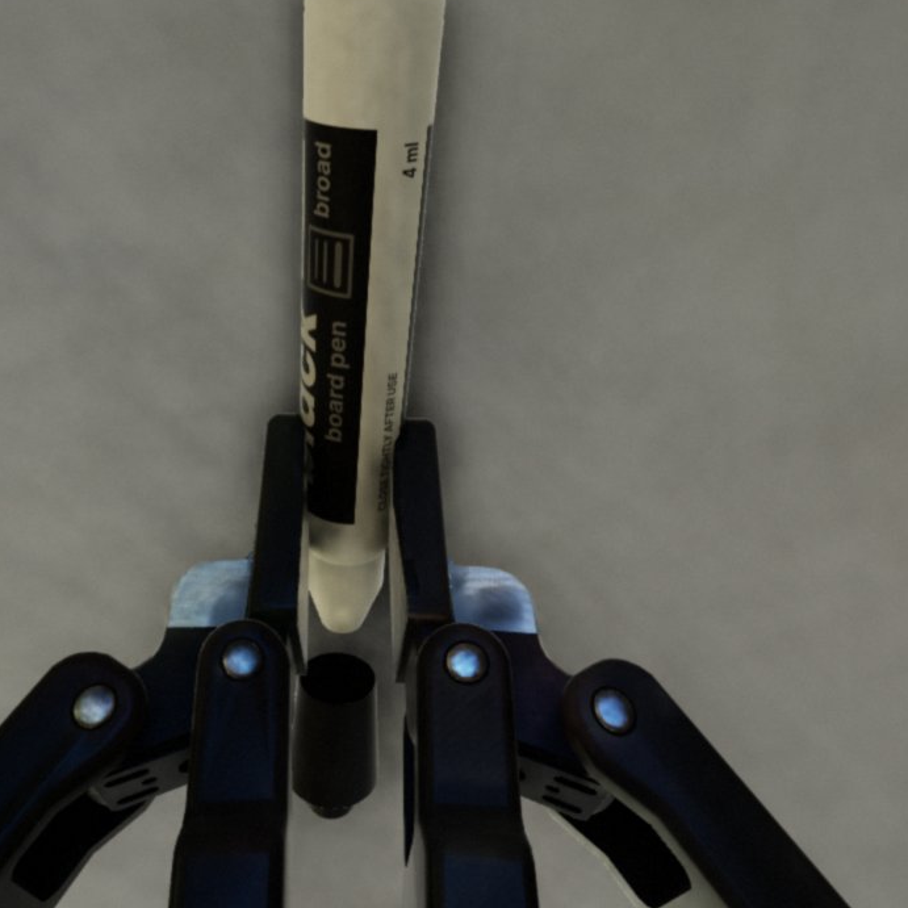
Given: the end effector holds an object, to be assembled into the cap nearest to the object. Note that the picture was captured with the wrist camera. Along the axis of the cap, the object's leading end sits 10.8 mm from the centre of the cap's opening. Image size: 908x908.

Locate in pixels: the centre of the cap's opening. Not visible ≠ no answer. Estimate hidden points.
[337, 678]
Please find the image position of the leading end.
[342, 618]
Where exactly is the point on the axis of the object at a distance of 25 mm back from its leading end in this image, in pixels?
[347, 511]
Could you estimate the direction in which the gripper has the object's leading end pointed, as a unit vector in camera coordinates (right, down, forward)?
[-0.05, 0.89, 0.46]
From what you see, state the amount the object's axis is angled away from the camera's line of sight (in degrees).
47
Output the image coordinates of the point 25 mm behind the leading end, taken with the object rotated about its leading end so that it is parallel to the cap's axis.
[348, 501]
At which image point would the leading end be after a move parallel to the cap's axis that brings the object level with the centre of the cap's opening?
[339, 664]
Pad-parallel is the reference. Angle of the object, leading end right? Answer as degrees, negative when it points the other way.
-1
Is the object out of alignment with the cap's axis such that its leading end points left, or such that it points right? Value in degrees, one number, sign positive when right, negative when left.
0
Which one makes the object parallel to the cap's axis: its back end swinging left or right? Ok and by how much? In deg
0°
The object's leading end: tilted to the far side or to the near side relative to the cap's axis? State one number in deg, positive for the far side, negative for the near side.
+7
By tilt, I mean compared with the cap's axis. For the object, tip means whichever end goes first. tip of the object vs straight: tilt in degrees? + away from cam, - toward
+7°
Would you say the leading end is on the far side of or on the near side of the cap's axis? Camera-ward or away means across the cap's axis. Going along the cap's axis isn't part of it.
Far side
